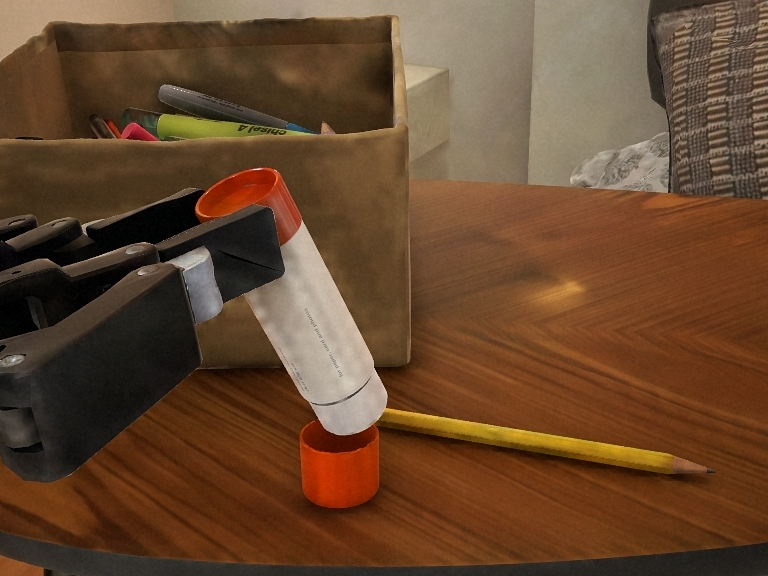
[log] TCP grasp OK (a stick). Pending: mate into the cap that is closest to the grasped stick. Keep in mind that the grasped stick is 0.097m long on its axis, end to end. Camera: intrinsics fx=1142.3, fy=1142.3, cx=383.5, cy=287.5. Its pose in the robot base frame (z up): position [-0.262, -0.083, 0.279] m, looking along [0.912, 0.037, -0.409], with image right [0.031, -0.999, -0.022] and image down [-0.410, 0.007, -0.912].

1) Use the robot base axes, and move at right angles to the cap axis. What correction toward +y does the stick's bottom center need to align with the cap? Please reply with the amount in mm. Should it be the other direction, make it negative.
6.7

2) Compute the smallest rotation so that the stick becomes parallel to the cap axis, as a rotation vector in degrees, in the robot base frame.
[21, 11, 0]

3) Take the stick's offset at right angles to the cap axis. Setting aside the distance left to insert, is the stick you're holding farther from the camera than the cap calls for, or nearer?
Nearer

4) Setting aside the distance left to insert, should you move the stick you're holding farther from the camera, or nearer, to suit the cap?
Farther

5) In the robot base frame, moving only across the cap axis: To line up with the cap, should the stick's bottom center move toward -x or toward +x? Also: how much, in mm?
+x, 0.9 mm

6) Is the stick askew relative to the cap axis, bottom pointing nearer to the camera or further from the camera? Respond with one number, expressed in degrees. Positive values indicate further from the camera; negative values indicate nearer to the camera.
10

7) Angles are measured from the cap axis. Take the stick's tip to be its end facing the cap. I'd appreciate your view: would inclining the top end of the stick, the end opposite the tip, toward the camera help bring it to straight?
No

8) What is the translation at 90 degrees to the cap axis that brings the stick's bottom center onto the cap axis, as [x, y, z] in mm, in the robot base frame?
[0.9, 6.7, 0.0]
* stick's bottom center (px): [357, 413]
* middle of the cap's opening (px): [339, 434]
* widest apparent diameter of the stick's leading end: 66 px
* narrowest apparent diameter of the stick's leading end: 40 px
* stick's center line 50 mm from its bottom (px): [297, 305]
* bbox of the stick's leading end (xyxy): [327, 389, 387, 437]
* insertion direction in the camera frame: [0.02, 0.91, 0.41]
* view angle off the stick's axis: 52 degrees
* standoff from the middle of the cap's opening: 8.9 mm
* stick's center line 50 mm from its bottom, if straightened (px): [352, 280]
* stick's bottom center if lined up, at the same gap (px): [338, 412]
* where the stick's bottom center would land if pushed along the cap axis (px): [358, 435]
